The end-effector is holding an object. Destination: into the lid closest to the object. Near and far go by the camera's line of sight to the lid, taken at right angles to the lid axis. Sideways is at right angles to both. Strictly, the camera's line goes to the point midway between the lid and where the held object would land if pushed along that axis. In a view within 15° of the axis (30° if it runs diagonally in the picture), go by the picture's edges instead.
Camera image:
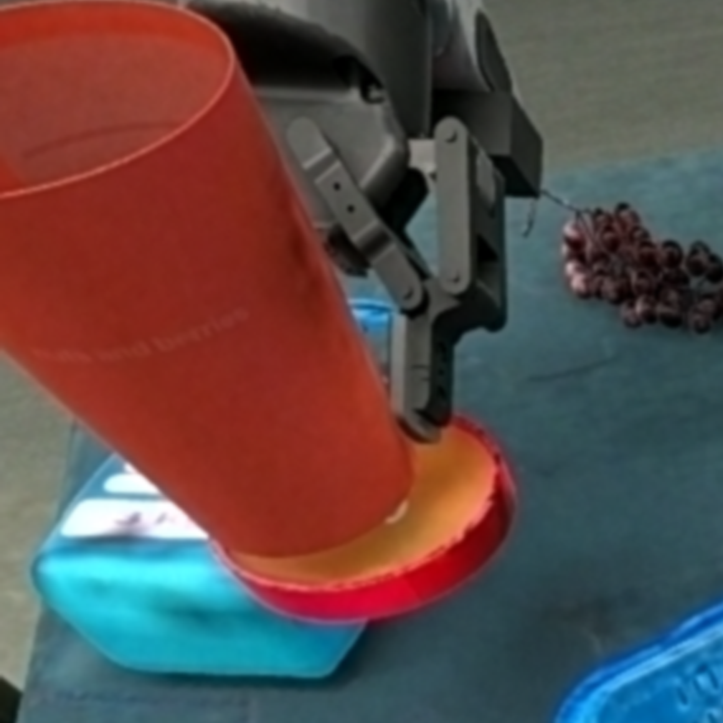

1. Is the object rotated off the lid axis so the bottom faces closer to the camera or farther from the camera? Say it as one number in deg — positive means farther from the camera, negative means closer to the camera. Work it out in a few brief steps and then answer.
Bottom at [310, 483]
50 mm back along its center line: [213, 352]
If it were straight, that would be at [213, 349]
The difference has a component of 2.8 px closer to the camera
At about 1.63 px/mm, that's 2.8 / 1.63 = 1.7 mm
Its upper end leans asin(1.7 / 50) = 2° that way, so its bottom points farther from the camera
Answer: 2
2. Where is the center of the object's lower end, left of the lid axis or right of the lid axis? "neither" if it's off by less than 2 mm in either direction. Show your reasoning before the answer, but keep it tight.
Bottom at [310, 483], lid at [356, 490]
Gap along the axis ≈ 10.7 mm
Pushed straight in, it lands at [328, 508]
Its miss has a component of 33.9 px left
Scale that way ≈ 2.61 px/mm
Offset = 33.9 / 2.61 = 13.0 mm
Answer: left
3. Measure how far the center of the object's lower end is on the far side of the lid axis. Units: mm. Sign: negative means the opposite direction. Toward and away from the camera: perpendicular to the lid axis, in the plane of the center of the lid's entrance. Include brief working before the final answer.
Bottom at [310, 483], lid at [356, 490]
Gap along the axis ≈ 10.7 mm
Pushed straight in, it lands at [328, 508]
Its miss has a component of 5.3 px closer to the camera
Scale that way ≈ 1.56 px/mm
Offset = 5.3 / 1.56 = 3.4 mm
Answer: -3.4
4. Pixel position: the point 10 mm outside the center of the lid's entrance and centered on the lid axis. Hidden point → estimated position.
[340, 467]
